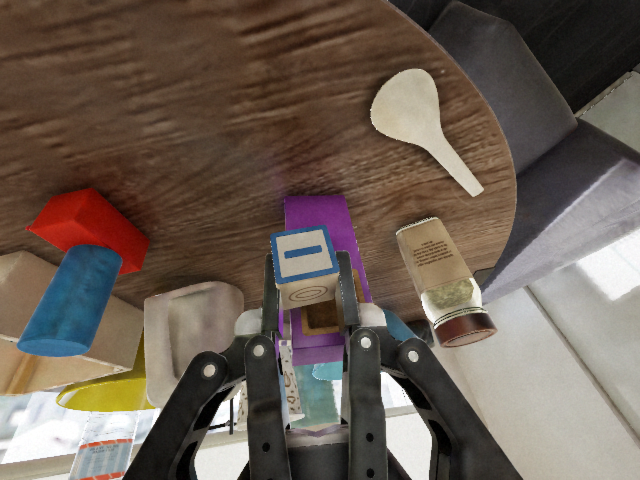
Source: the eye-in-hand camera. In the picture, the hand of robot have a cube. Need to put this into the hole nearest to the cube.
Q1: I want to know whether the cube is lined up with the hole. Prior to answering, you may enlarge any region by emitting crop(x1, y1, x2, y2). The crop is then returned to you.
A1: crop(220, 210, 440, 430)
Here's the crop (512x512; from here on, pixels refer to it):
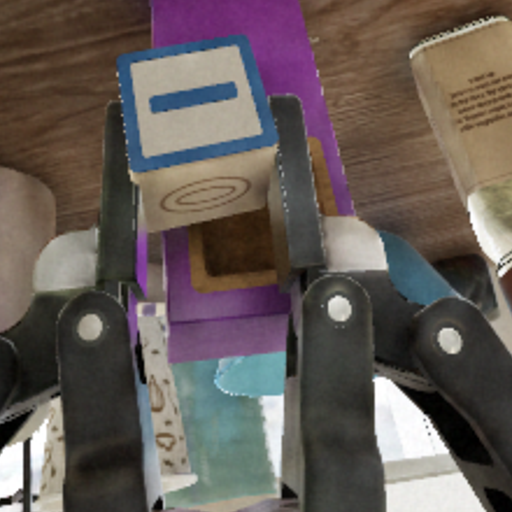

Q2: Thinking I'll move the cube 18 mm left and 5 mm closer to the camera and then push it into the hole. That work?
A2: No. That move goes the wrong way. Tilt the cube's rear end 4 degrees right, pivoting on its leading end. Turn it 5 degrees clockwise, as seen from its rear end. Move the cube 18 mm right and 5 mm closer to the camera. Then push it straight in.

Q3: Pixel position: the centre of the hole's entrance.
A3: [262, 207]

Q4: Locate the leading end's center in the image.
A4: [194, 168]

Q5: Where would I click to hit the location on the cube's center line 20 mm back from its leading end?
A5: [191, 121]

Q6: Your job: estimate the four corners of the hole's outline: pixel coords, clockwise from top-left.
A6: [194, 154], [310, 147], [337, 265], [205, 277]

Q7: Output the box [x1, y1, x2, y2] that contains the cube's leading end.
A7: [128, 108, 267, 237]

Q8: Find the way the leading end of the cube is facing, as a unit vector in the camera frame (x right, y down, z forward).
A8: [-0.02, 0.63, 0.77]

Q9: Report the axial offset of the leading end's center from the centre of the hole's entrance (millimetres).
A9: 3

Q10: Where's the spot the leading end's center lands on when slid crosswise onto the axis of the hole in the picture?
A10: [263, 200]

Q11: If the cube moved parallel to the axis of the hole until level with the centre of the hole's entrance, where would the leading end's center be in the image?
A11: [193, 175]
